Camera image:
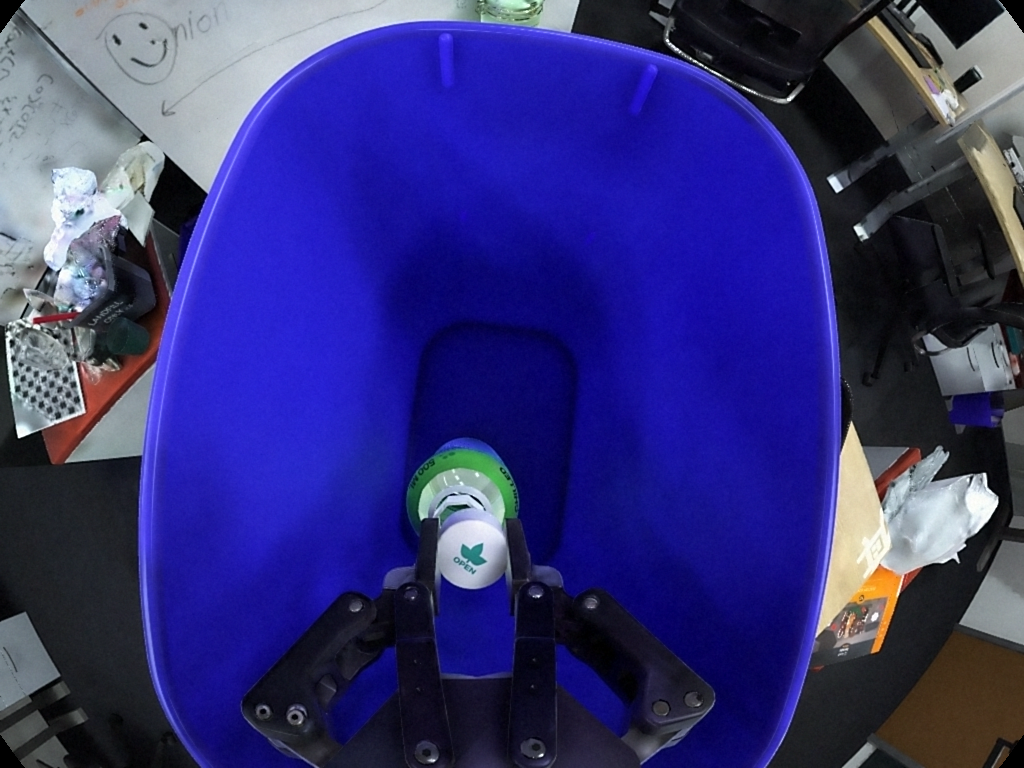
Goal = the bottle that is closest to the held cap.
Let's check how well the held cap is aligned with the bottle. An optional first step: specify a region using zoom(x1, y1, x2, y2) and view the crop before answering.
zoom(390, 440, 530, 580)
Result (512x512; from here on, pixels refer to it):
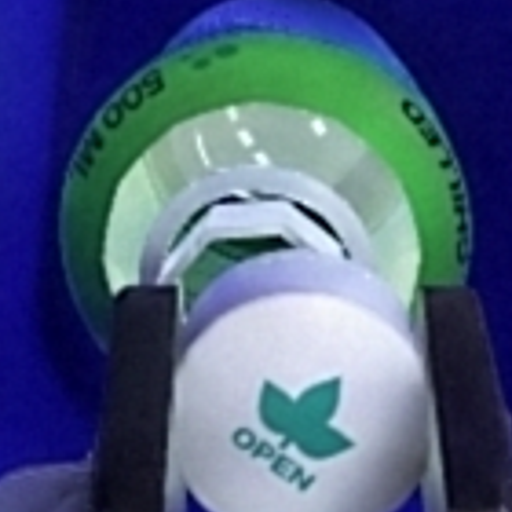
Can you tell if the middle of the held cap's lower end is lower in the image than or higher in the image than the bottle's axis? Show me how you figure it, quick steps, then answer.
Leading end at (299, 368), bottle at (253, 316)
Gap along the axis ≈ 5.0 mm
Pushed straight on, it lands at (299, 357)
Its miss has a component of 40.8 px toward the bottom of the picture
Scale that way ≈ 7.76 px/mm
Offset = 40.8 / 7.76 = 5.3 mm
Answer: Lower
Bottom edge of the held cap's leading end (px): (301, 482)
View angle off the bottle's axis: 14°
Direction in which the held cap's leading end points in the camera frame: [-0.10, 0.07, 0.99]
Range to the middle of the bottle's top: 19.5 cm
